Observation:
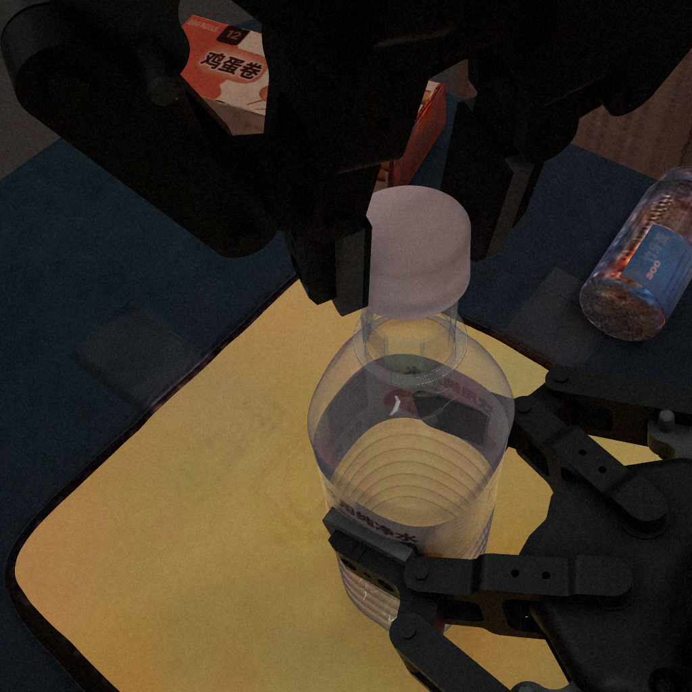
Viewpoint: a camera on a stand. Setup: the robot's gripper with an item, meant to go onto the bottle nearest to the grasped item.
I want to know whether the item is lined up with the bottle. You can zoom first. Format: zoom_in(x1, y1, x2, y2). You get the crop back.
zoom_in(300, 210, 520, 430)
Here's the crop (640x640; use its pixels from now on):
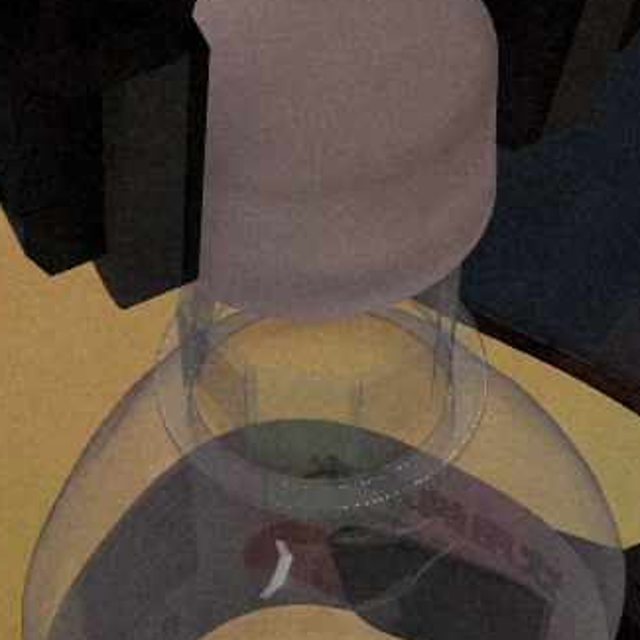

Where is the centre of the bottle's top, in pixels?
[319, 273]

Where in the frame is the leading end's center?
[314, 186]

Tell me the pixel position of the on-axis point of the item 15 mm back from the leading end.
[307, 60]

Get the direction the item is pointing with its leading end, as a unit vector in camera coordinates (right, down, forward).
[0.10, 0.63, 0.77]

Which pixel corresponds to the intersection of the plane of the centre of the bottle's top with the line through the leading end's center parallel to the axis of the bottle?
[314, 235]

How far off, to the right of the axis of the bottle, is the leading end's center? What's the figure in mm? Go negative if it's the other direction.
-0.5

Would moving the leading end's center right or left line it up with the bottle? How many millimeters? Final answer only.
Right, 0.5 mm

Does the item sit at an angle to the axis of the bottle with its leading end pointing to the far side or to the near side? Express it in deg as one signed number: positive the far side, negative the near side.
-4

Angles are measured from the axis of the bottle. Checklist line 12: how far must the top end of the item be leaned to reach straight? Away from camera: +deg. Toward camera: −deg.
-4°

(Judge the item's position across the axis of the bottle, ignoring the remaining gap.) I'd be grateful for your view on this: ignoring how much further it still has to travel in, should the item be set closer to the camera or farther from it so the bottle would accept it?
closer

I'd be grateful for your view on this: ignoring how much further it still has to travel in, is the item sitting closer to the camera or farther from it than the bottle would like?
farther
